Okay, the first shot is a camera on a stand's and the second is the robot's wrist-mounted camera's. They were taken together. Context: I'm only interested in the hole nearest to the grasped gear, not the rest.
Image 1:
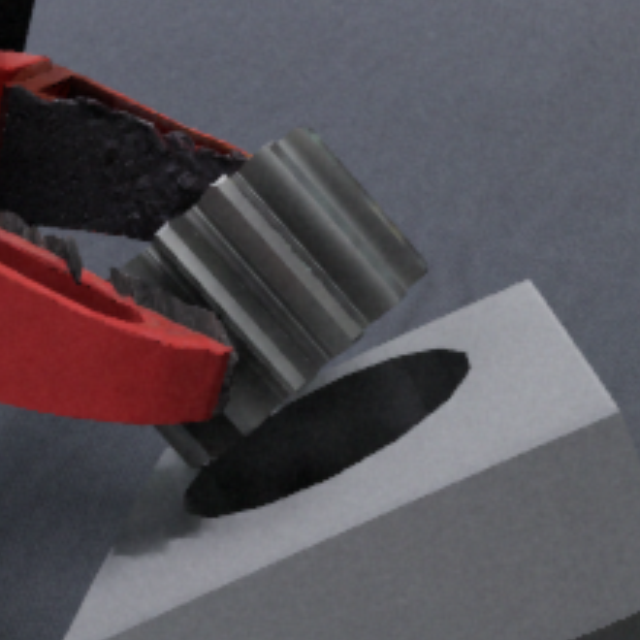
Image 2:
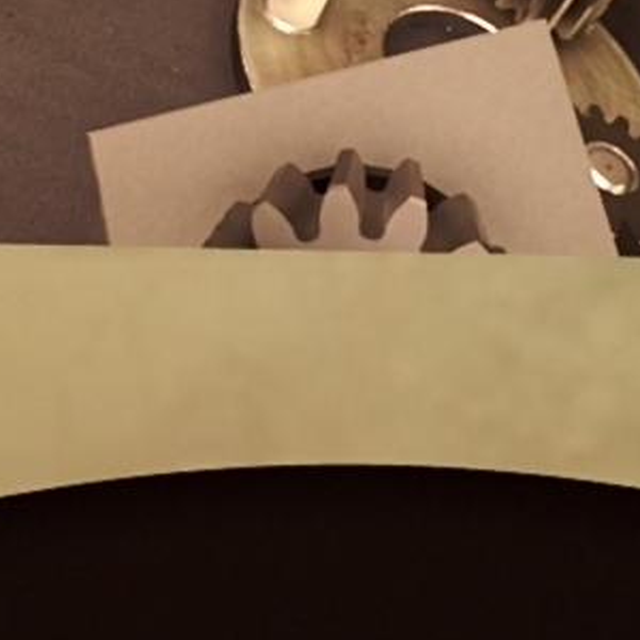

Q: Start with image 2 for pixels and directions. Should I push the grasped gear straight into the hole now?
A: Not yet. Tilt the grasped gear's rear end 15° up in the image, pivoting on its leading end. Move the grasped gear 3 mm down in the image. Then slide it straight in.
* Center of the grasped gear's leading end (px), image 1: (309, 365)
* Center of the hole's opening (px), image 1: (323, 426)
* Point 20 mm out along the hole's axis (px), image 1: (256, 301)
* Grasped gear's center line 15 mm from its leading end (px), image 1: (237, 283)
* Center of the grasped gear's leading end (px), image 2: (355, 307)
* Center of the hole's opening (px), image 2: (354, 324)
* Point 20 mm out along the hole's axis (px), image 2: (350, 334)
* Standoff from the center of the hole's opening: 9 mm
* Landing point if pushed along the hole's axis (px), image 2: (356, 304)
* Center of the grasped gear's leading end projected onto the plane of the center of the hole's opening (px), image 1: (339, 421)
